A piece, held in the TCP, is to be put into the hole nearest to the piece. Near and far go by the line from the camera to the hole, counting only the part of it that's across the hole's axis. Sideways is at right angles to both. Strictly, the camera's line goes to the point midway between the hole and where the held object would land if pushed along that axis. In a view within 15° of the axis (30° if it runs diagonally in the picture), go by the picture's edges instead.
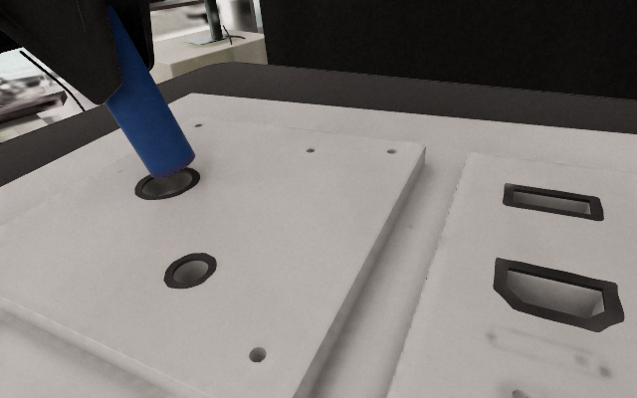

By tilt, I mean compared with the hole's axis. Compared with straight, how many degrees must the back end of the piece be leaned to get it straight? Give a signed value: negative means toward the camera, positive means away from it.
-8°
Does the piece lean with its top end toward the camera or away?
away
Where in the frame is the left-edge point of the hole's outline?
x=141, y=189
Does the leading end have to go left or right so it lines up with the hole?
left
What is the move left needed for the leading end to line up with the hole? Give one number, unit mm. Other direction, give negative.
3.9
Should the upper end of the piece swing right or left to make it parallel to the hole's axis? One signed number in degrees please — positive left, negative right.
-12
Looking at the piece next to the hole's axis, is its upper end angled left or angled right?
left
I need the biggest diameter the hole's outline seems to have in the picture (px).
53 px
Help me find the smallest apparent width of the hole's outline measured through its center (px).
23 px
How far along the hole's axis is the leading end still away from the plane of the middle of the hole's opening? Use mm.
5.2 mm
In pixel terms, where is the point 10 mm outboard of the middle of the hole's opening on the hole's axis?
x=158, y=156
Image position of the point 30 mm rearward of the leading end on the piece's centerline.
x=124, y=83
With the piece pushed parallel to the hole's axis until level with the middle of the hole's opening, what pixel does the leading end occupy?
x=178, y=179
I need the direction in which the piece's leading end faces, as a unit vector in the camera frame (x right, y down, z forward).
[0.33, 0.81, 0.49]
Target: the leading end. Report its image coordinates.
x=174, y=166
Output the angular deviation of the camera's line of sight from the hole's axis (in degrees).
63°
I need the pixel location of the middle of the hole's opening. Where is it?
x=167, y=182
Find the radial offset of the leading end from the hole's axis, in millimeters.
3.9 mm
